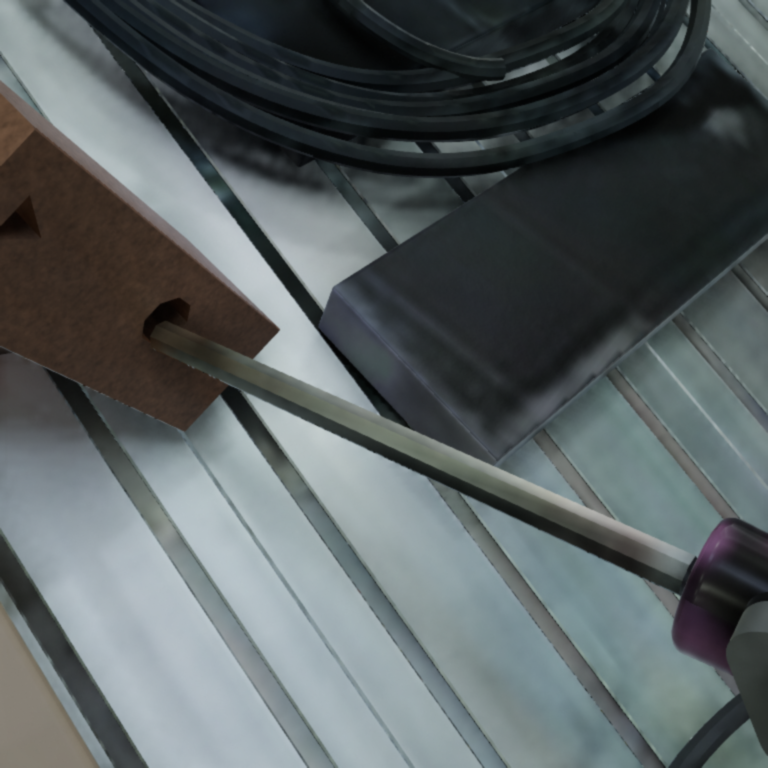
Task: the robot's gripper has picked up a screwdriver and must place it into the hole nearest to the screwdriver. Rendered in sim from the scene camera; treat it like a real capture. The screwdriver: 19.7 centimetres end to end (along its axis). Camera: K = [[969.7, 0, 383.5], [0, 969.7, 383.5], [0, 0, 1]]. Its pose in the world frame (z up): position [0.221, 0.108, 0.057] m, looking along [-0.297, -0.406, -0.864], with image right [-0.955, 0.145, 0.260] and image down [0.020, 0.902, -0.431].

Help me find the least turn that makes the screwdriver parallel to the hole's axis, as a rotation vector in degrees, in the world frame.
[-14, -5, -12]
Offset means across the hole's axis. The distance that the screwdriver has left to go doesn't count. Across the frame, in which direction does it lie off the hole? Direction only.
left
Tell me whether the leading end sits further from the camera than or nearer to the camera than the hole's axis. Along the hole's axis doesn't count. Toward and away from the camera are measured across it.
further
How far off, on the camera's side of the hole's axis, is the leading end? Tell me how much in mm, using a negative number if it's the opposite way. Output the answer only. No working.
-1
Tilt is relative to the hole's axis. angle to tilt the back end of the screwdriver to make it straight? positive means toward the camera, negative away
-9°
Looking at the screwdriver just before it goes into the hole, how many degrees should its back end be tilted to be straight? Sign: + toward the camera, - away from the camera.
-9°
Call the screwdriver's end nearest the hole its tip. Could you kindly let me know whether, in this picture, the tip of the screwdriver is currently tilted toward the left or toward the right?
The tip is tilted toward the left.
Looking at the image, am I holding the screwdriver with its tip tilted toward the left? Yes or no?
Yes
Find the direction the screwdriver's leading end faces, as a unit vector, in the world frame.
[0.62, -0.62, -0.48]
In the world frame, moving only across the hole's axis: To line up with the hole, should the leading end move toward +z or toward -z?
+z
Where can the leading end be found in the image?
x=161, y=336
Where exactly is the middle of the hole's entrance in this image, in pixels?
x=166, y=321
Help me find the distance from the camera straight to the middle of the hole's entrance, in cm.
18.1 cm
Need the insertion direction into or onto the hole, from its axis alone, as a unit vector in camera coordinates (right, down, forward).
[-0.67, -0.63, 0.40]
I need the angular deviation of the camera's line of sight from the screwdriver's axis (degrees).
49°
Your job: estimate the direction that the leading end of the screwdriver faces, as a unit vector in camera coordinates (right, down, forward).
[-0.81, -0.34, 0.48]
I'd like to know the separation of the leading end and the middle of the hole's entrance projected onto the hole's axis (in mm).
1 mm
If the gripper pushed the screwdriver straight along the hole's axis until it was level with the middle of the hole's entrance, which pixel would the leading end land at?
x=157, y=331
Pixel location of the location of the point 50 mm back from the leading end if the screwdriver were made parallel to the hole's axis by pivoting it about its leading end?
x=341, y=525
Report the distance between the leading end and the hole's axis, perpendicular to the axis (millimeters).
3 mm
